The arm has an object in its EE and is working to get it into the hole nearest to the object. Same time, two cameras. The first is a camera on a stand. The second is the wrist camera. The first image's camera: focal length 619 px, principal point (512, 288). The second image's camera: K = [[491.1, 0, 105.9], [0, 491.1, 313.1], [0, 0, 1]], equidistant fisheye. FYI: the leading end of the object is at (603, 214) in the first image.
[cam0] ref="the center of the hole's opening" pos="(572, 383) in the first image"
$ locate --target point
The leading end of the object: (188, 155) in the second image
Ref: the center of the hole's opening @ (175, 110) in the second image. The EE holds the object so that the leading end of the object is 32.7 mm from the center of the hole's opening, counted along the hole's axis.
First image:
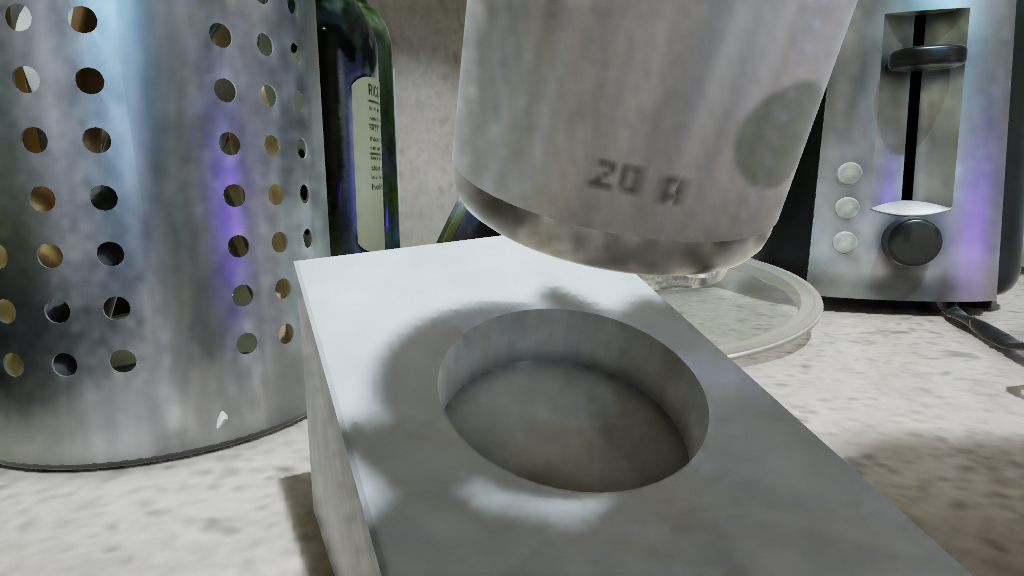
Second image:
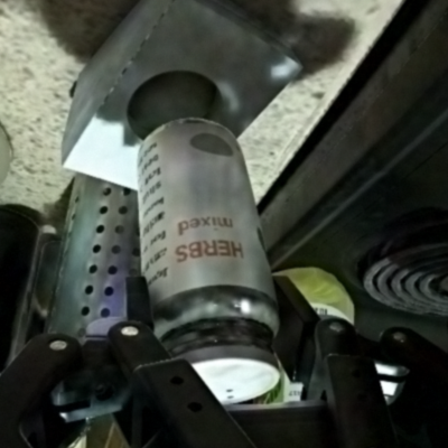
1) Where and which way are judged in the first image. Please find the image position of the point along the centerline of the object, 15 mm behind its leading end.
(626, 111)
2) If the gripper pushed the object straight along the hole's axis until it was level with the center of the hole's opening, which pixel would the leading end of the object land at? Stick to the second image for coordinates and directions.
(175, 110)
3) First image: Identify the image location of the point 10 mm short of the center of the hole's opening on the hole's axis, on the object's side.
(580, 337)
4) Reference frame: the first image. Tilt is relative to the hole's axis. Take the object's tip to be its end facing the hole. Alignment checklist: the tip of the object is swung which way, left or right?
left
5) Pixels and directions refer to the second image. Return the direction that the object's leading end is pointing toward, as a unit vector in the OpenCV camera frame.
[0.00, -0.87, 0.50]
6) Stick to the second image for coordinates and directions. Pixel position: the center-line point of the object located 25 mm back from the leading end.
(195, 196)
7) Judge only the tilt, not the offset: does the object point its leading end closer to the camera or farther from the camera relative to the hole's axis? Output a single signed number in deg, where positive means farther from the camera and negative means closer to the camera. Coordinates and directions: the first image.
-5
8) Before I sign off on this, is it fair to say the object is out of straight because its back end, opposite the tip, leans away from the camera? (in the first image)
Yes
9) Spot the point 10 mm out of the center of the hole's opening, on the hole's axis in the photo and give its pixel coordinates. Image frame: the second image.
(179, 123)
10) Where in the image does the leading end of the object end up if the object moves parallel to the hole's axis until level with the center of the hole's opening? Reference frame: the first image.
(573, 383)
